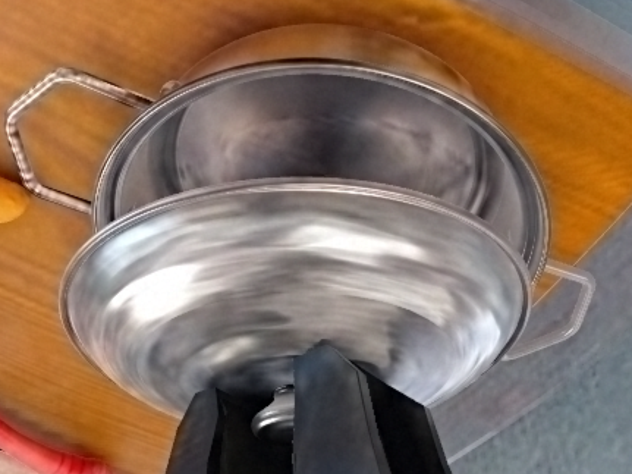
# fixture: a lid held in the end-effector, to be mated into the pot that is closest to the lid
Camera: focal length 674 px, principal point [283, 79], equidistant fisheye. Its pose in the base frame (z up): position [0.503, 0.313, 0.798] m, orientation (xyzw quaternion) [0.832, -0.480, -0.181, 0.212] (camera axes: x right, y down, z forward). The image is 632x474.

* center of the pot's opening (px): [318, 263]
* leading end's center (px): [297, 328]
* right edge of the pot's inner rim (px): [536, 275]
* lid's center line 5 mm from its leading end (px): [298, 349]
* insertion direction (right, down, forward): [0.10, -0.53, 0.84]
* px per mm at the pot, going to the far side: 3.1
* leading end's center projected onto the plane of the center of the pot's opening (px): [303, 275]
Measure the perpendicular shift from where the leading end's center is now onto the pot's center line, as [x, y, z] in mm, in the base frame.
[5.2, -0.7, 0.0]
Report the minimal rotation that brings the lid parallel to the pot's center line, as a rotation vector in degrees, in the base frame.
[-8, 3, 0]
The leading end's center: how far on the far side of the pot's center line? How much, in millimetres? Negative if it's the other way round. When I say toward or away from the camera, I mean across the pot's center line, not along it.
4.3
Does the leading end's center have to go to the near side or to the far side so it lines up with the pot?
near side
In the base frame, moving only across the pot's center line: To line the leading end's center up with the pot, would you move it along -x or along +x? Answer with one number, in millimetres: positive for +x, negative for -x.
5.2
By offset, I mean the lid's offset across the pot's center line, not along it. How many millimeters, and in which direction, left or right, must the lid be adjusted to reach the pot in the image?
2.9 mm, right
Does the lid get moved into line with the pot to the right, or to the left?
right
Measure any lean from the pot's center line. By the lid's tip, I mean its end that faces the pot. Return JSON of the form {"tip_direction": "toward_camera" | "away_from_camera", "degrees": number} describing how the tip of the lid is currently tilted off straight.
{"tip_direction": "toward_camera", "degrees": 6}
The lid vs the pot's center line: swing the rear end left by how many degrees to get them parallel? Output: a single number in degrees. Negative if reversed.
6
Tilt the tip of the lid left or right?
Right
